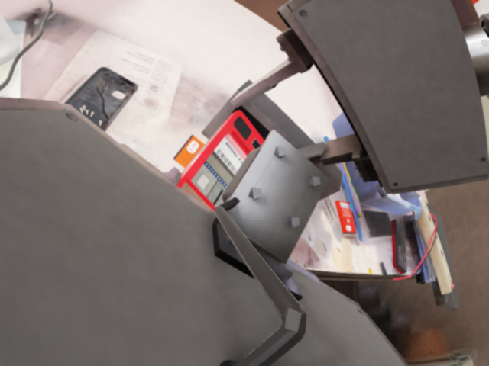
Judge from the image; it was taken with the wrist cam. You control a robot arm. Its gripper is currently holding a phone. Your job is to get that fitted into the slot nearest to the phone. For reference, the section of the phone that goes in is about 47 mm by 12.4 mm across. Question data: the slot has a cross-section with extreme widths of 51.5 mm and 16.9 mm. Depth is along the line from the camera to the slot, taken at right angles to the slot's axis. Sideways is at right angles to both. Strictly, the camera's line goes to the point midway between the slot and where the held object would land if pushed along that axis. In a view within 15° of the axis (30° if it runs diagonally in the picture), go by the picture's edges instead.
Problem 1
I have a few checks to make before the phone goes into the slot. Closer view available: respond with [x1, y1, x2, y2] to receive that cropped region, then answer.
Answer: [180, 80, 340, 240]
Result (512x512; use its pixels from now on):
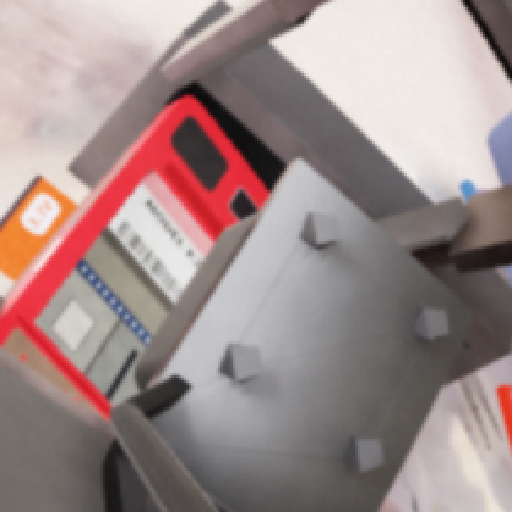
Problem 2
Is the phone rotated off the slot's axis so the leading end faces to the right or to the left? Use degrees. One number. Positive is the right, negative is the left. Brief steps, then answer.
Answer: Leading end at [222, 160]
50 mm back along its center line: [155, 260]
If it were straight, that would be at [153, 257]
The difference has a component of 3.6 px to the right
At about 3.95 px/mm, that's 3.6 / 3.95 = 0.9 mm
Its rear end leans asin(0.9 / 50) = 1° that way, so its leading end points to the left
Answer: -1
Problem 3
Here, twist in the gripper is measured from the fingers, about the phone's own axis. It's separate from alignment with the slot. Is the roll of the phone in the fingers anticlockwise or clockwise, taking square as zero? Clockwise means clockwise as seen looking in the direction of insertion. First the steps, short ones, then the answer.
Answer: Across its leading end, its midline runs from [177, 102] to [265, 215]
Square in the fingers, that would run from [166, 111] to [277, 208]
So it's rolled about 13° clockwise
Answer: Clockwise
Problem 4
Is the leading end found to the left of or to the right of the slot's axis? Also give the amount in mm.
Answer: 2.3 mm left
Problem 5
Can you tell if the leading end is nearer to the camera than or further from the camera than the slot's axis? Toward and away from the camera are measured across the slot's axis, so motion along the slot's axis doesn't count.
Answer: Further
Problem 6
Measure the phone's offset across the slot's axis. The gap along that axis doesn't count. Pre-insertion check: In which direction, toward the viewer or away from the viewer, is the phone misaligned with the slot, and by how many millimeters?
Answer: Away from the viewer, 4.3 mm
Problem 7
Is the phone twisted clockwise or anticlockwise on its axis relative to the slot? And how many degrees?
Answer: 12° clockwise
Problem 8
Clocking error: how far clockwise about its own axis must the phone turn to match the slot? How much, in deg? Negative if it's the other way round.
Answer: -12
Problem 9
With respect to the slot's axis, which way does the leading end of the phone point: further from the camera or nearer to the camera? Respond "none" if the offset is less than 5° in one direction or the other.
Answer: none
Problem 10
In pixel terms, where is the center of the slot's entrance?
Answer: [238, 151]
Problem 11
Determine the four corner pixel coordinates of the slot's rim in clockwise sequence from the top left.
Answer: [190, 75], [318, 195], [282, 223], [158, 110]
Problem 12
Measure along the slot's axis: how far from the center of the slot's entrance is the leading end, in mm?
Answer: 2.0 mm
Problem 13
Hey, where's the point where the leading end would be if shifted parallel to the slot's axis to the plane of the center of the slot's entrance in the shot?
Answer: [225, 156]
